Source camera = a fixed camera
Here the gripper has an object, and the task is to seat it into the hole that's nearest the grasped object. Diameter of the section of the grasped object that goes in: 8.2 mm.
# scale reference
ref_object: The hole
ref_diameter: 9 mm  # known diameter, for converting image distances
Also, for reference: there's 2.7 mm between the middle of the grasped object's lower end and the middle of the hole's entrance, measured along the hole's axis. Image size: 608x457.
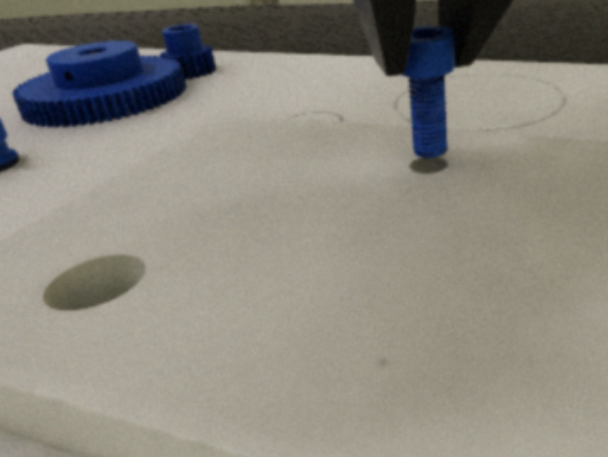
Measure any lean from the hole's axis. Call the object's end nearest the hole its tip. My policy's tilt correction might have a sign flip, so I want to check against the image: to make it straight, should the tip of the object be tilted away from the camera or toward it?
The tip should be tilted toward the camera.
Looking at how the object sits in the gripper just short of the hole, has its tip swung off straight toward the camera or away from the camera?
Its tip has swung 3.5° away from the camera.
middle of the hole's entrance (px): (428, 164)
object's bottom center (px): (430, 150)
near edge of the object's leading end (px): (430, 158)
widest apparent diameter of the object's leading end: 34 px
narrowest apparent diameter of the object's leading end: 16 px
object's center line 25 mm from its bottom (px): (425, 48)
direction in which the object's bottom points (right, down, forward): [0.05, 0.85, 0.52]
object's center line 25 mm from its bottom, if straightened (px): (423, 46)
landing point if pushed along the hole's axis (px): (431, 160)
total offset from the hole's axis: 2 mm
